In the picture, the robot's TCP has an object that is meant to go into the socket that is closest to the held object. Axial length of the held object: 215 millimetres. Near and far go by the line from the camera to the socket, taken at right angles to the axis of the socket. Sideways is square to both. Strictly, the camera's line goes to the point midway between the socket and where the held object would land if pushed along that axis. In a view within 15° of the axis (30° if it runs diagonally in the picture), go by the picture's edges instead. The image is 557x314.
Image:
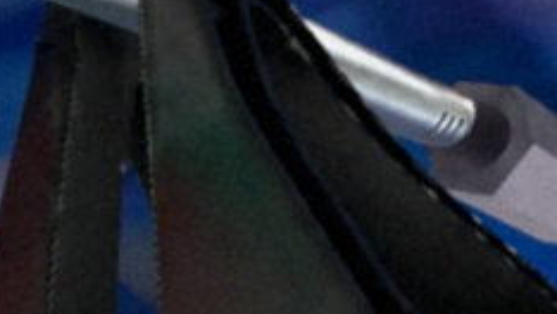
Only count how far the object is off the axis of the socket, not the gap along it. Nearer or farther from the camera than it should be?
farther
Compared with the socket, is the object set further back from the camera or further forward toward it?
Further back
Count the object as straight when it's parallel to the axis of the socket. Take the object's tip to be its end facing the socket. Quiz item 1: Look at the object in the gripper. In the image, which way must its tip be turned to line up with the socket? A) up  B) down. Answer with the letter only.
B
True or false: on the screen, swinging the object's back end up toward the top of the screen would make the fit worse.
False
